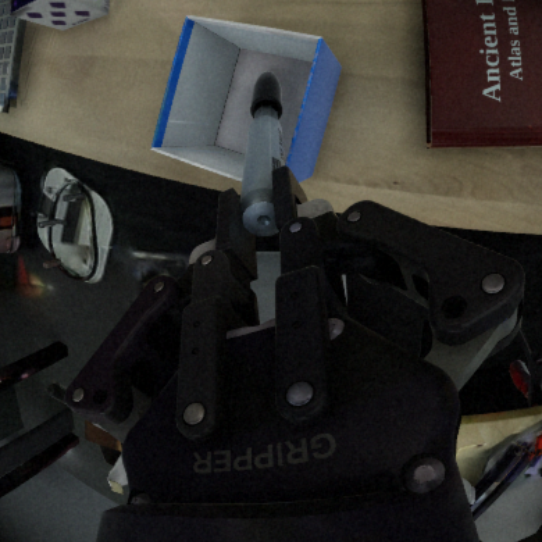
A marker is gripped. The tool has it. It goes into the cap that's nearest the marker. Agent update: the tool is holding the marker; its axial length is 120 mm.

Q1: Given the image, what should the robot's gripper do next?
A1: Tilt the marker's rear end 11 degrees farther from the camera, pivoting on its leading end. Move the marker 0.27 cm closer to the camera. Then push it straight in.

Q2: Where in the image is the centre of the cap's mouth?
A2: (266, 111)

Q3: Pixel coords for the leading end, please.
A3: (266, 116)

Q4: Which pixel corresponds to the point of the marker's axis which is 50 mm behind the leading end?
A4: (265, 148)

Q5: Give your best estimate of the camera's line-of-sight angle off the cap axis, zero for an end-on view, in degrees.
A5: 31 degrees

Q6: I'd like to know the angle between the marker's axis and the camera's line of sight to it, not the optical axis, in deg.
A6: 21 degrees

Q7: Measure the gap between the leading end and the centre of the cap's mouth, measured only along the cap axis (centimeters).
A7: 0.31 cm

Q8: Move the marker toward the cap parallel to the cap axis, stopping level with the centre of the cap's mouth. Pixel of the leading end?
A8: (266, 114)
